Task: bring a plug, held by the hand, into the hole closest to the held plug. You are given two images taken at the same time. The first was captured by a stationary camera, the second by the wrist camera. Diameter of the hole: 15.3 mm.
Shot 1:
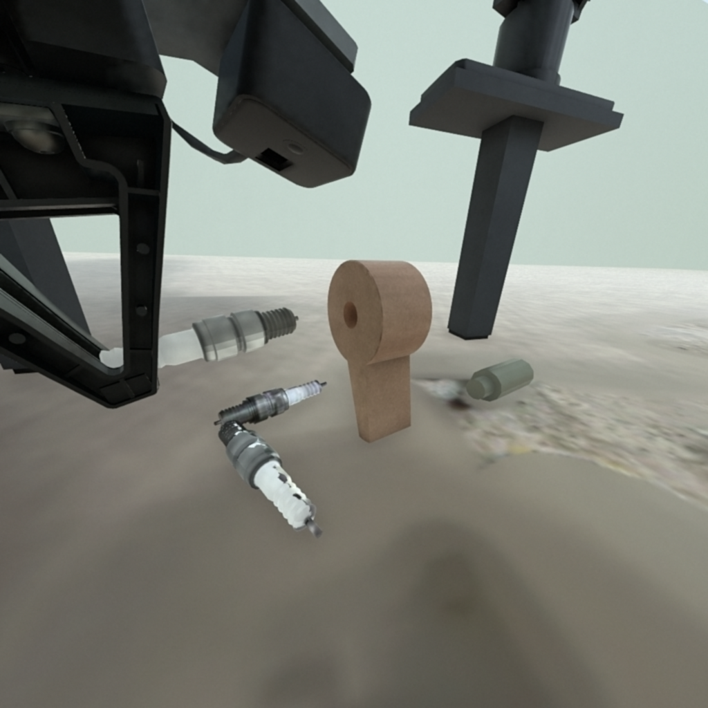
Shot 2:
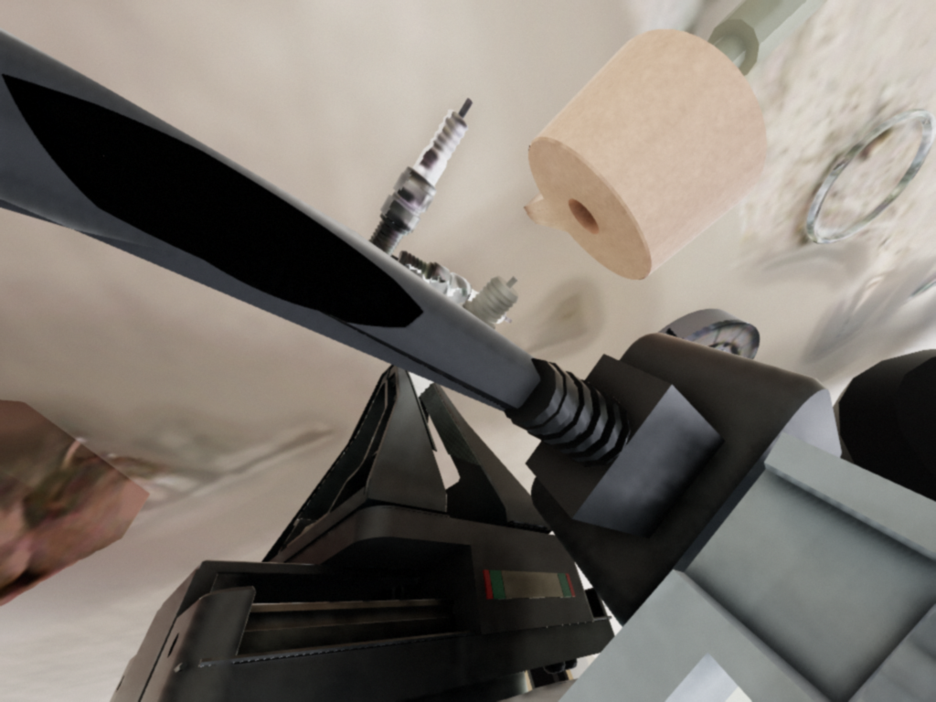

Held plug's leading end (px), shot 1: (298, 317)
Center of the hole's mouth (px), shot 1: (350, 315)
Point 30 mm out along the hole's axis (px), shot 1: (299, 320)
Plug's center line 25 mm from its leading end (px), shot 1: (249, 330)
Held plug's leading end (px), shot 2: (516, 277)
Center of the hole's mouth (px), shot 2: (583, 216)
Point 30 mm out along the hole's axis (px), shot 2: (516, 278)
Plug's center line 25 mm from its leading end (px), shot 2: (471, 324)
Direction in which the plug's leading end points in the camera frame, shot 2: [0.65, -0.65, -0.40]
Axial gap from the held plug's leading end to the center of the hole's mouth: 30.0 mm
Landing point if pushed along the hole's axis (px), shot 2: (584, 215)
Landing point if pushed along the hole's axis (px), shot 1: (349, 312)

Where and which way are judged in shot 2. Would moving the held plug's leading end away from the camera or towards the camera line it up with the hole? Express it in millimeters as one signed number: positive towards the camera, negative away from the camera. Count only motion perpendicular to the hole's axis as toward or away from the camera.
-1.6

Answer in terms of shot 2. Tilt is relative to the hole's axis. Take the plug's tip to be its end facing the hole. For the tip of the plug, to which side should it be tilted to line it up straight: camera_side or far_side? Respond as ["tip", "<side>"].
["tip", "far_side"]

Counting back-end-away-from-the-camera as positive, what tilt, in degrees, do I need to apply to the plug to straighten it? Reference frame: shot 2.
-9 degrees

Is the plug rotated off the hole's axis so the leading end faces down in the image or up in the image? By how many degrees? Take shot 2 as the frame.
4° up

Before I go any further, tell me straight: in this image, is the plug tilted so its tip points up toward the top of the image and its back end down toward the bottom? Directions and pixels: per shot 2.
Yes

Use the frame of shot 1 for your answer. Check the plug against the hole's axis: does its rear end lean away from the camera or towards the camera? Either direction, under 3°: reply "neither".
Towards
